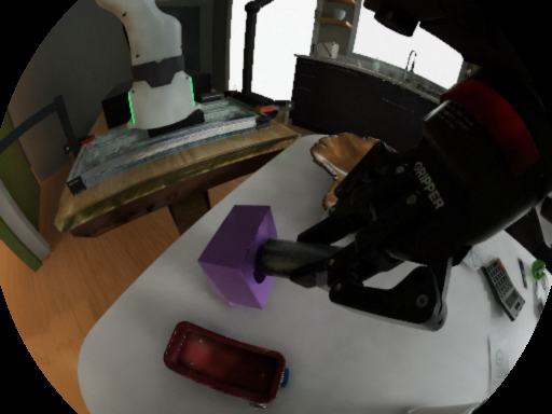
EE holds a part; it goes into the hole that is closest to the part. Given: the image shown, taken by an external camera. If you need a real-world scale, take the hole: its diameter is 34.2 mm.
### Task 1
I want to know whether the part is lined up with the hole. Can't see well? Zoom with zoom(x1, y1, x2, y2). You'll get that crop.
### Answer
zoom(230, 180, 340, 290)
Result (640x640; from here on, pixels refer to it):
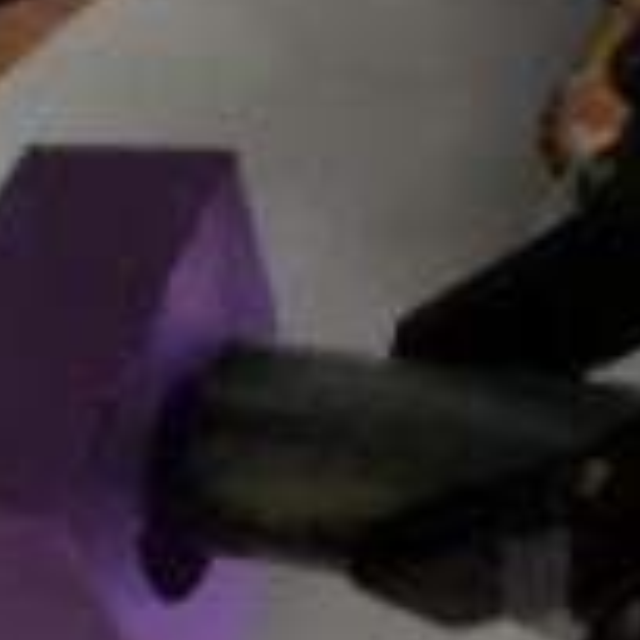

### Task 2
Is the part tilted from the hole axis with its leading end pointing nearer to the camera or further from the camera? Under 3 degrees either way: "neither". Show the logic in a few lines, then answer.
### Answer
If it were straight, the part would be seen about 69° from end-on
It's seen about 76° from end-on
Its back end leans 76 - 69 = 7° further from the camera, so its leading end points nearer to the camera
Answer: Nearer

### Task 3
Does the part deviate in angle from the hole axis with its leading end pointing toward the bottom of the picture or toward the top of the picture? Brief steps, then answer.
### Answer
Leading end at (215, 443)
30 mm back along its center line: (419, 474)
If it were straight, that would be at (417, 463)
The difference has a component of 9.8 px toward the bottom of the picture
At about 7.08 px/mm, that's 9.8 / 7.08 = 1.4 mm
Its back end leans asin(1.4 / 30) = 3° that way, so its leading end points toward the top of the picture
Answer: Up

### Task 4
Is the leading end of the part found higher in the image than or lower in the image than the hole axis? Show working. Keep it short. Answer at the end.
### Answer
Leading end at (215, 443), hole at (188, 488)
Gap along the axis ≈ 2.7 mm
Pushed straight in, it lands at (198, 441)
Its miss has a component of 48.1 px toward the top of the picture
Scale that way ≈ 6.78 px/mm
Offset = 48.1 / 6.78 = 7.1 mm
Answer: Higher

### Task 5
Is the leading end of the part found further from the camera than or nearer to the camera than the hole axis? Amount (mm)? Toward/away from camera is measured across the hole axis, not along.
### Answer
Hard to tell from this view: probably between 7.0 mm nearer and 4.0 mm further. I'd look again from closer, or from another side.

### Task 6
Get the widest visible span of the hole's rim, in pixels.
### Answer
232

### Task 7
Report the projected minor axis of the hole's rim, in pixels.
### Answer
90

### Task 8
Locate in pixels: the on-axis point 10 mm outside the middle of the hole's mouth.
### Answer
(253, 497)

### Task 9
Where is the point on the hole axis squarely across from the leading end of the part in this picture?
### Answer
(205, 491)
